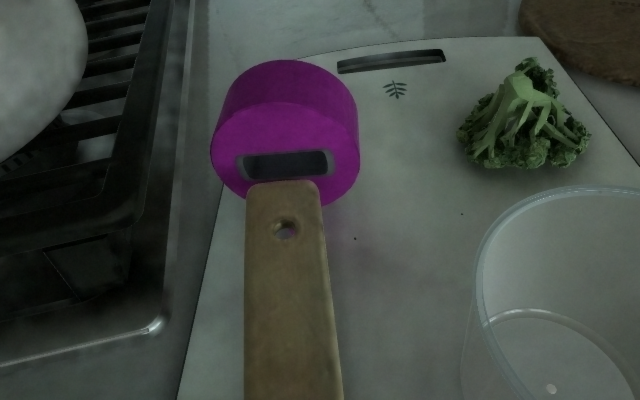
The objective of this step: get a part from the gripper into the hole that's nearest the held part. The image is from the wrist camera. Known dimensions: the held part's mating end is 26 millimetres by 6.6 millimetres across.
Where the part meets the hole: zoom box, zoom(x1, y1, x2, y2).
zoom(40, 10, 430, 400)
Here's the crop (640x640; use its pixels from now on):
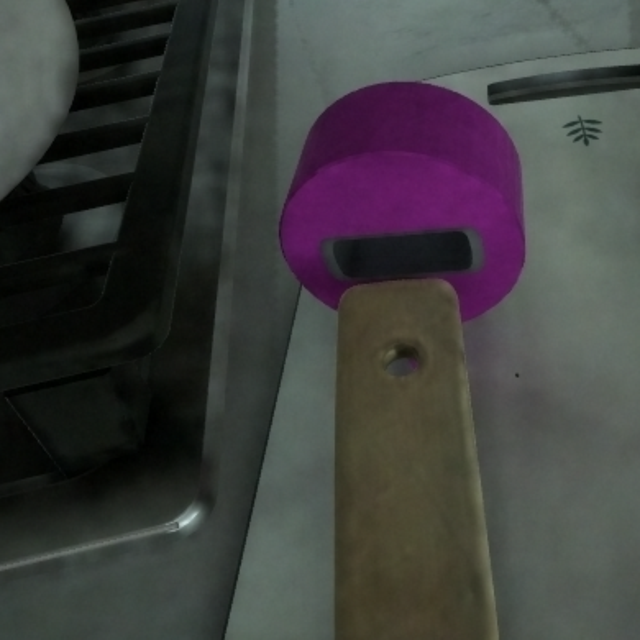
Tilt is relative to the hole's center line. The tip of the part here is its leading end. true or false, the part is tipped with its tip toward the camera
true
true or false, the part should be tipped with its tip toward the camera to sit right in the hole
false
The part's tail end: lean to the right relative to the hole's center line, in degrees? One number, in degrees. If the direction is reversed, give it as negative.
8
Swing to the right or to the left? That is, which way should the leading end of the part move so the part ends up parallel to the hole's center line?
right
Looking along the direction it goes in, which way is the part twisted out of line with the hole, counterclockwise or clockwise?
It's twisted 7° clockwise out of line.
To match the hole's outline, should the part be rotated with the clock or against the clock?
against
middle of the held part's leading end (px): (397, 285)
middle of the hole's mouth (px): (402, 255)
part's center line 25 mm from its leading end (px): (403, 388)
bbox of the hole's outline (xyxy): [328, 230, 474, 278]
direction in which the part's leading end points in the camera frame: [-0.09, -0.84, 0.54]
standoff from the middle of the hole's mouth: 9.2 mm
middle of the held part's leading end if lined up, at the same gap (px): (398, 285)
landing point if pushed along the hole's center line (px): (401, 255)
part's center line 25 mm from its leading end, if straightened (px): (385, 380)
